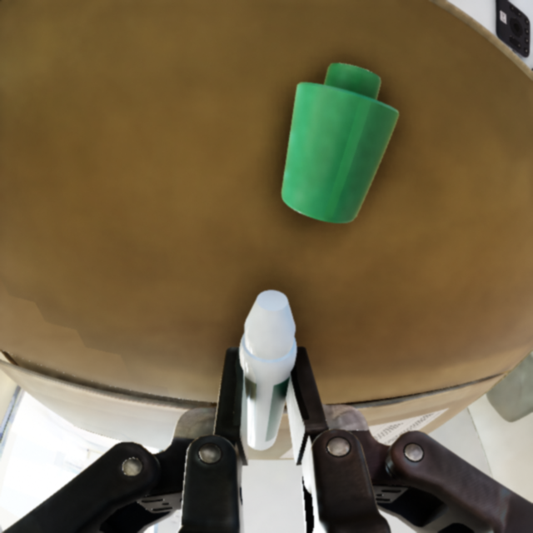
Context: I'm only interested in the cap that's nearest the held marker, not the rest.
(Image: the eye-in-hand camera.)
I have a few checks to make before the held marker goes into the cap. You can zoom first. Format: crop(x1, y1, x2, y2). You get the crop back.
crop(120, 130, 430, 440)
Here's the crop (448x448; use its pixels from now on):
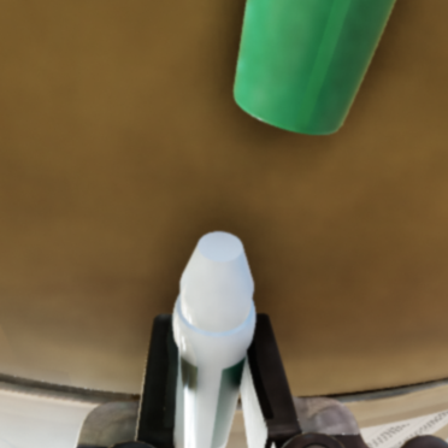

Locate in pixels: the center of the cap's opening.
x=287, y=107

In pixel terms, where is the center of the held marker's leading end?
x=220, y=246

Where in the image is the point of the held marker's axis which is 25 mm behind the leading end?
x=213, y=328

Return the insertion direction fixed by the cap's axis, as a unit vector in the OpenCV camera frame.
[0.18, -0.79, -0.59]

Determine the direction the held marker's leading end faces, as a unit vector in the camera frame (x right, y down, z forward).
[0.05, -0.82, -0.57]

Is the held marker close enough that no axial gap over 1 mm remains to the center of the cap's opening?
No

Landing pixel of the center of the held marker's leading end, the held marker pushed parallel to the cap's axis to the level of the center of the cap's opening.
x=258, y=105

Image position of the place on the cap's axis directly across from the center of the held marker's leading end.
x=244, y=244

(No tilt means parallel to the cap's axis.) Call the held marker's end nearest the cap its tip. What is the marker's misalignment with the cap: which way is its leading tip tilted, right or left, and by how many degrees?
Left, 8 degrees

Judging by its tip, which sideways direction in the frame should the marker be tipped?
Right

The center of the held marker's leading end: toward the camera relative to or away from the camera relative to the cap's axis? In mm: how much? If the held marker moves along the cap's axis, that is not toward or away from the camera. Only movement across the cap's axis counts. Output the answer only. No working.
2.3 mm toward

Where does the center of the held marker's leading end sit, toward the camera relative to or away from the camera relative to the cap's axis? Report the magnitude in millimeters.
2.3 mm toward

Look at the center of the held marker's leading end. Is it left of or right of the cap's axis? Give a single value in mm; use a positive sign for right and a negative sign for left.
-4.1

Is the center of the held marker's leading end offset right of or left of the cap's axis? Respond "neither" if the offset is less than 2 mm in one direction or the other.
Left

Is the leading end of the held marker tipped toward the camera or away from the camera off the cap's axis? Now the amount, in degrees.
0°

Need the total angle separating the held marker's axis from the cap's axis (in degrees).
8
